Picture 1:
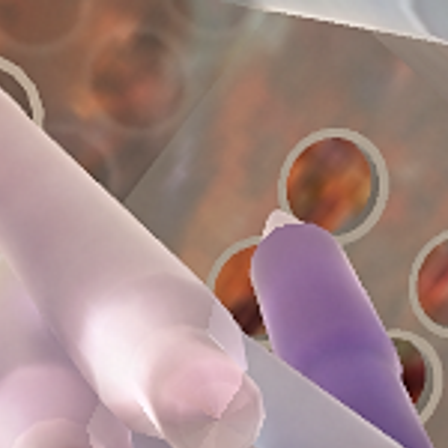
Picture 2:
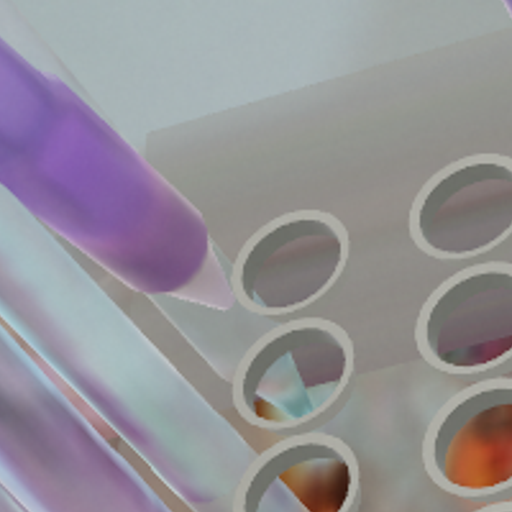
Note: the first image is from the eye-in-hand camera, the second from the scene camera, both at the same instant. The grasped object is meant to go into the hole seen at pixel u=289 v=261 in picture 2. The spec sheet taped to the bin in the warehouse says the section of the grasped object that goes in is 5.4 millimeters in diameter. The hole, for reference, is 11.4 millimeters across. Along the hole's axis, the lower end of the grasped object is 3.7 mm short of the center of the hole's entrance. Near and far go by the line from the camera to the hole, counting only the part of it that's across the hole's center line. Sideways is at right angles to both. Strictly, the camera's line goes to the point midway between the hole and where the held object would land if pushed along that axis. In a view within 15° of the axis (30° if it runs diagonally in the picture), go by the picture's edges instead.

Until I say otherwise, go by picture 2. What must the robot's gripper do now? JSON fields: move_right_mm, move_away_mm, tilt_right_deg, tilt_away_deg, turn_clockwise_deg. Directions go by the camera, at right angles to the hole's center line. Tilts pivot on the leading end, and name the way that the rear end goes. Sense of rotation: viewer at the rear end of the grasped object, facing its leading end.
{"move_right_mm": 7.7, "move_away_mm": 3.7, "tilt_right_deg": 7, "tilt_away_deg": 12, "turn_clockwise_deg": 0}
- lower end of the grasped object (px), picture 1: (276, 215)
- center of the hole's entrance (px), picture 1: (333, 187)
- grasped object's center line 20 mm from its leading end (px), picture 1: (303, 282)
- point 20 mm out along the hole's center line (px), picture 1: (394, 216)
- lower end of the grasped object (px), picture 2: (230, 304)
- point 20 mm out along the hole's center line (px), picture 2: (206, 145)
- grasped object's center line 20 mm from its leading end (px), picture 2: (141, 229)
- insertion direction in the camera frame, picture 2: [0.39, 0.56, 0.73]
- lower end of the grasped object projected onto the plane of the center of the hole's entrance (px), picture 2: (245, 324)
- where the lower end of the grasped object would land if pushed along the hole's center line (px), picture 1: (266, 210)
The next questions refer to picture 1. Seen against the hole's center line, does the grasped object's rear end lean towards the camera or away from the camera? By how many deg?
3° towards
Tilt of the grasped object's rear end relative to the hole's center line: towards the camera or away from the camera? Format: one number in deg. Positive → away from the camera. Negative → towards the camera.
-3
